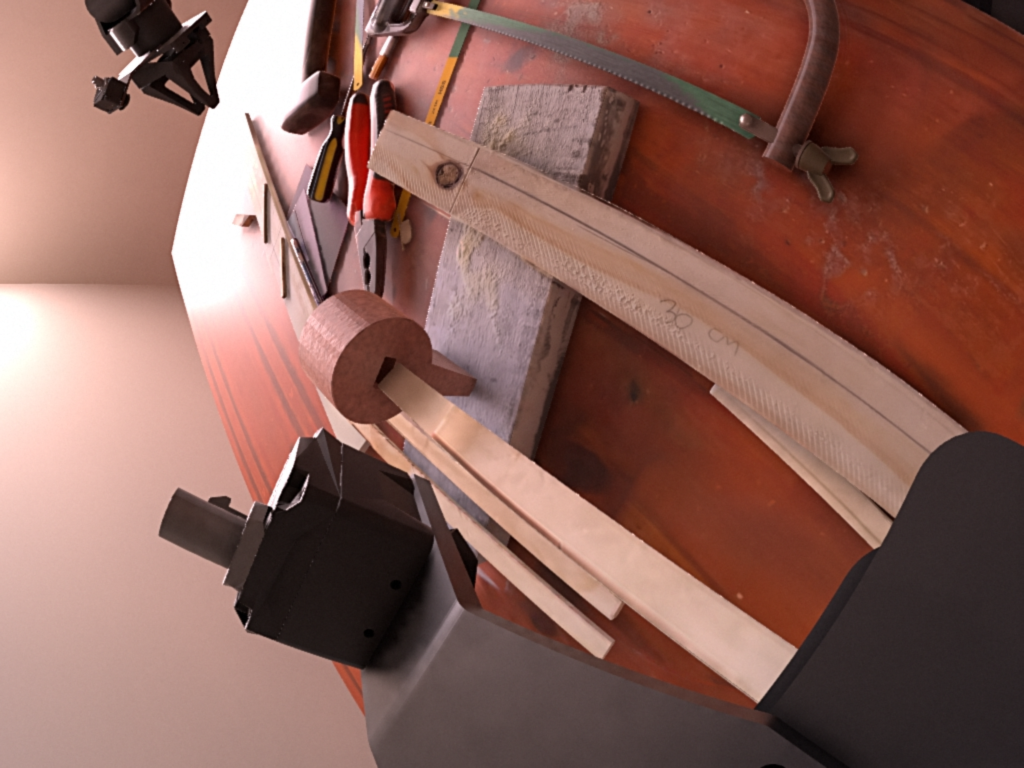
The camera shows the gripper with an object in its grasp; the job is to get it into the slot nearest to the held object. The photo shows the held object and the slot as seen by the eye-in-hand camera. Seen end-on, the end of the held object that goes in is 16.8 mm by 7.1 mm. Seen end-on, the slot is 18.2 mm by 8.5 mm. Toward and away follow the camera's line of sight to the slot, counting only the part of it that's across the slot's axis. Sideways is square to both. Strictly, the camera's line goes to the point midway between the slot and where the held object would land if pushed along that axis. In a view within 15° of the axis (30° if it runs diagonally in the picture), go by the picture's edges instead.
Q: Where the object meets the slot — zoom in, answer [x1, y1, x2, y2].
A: [380, 340, 490, 450]
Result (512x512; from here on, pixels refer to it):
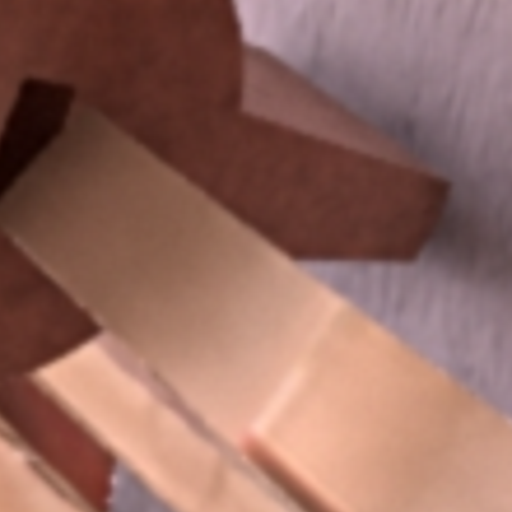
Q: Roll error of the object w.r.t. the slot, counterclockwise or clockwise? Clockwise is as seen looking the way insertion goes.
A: clockwise
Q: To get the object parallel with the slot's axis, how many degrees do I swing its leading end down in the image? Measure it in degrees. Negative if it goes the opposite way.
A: 0
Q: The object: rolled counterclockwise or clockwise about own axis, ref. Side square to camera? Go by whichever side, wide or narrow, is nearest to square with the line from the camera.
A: clockwise
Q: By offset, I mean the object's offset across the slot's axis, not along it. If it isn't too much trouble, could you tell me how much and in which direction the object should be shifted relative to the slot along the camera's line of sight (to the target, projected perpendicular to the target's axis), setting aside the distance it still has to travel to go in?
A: 4 mm toward the camera
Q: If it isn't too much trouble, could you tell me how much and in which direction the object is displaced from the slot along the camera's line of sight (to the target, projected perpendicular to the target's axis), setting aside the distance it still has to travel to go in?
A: 4 mm away from the camera
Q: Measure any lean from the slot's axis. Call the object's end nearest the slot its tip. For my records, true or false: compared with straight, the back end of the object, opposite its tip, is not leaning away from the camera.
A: True
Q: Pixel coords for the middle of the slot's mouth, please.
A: (23, 155)
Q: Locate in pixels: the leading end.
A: (50, 173)
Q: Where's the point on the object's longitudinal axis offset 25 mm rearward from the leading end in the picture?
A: (152, 259)
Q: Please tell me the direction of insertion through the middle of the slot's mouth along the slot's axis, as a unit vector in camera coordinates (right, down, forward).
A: [-0.68, -0.46, 0.57]
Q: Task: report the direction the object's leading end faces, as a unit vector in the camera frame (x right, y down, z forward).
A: [-0.60, -0.36, 0.72]
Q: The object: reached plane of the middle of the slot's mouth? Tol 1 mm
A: yes
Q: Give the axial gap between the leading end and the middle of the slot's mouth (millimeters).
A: 1
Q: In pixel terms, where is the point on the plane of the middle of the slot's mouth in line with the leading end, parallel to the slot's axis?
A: (48, 170)
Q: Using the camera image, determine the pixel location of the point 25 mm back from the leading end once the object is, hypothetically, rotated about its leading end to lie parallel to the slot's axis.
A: (177, 282)
